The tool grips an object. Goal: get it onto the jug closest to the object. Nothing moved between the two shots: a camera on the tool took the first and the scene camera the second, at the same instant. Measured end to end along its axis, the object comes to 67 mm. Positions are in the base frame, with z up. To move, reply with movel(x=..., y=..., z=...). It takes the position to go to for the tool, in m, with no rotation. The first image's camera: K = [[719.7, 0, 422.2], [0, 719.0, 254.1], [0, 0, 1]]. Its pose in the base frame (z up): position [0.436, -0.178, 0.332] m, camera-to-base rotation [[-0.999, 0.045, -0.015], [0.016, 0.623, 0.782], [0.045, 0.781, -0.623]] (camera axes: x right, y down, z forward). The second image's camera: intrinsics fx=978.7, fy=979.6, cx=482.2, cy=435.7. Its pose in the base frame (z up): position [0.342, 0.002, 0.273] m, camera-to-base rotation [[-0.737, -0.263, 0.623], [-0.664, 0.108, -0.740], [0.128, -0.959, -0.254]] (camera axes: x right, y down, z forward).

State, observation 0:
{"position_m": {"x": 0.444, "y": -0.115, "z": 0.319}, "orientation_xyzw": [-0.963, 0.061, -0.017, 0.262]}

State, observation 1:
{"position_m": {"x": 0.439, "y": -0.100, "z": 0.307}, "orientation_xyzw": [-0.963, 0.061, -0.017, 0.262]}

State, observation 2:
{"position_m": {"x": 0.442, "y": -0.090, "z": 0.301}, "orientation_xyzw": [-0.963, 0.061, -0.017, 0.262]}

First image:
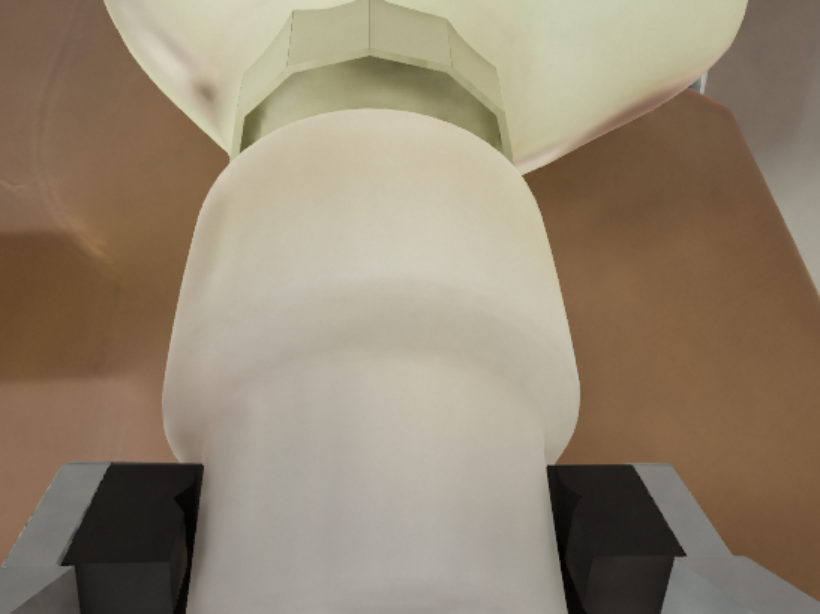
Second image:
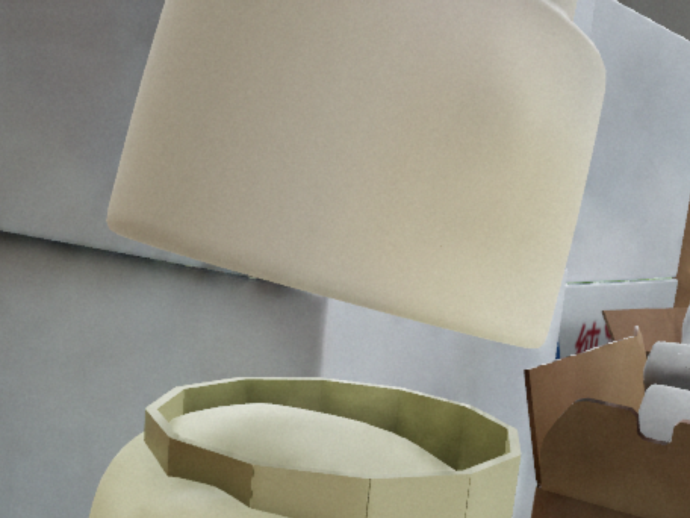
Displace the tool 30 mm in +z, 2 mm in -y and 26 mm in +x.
movel(x=0.468, y=-0.092, z=0.331)

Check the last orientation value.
[-0.963, 0.061, -0.017, 0.262]
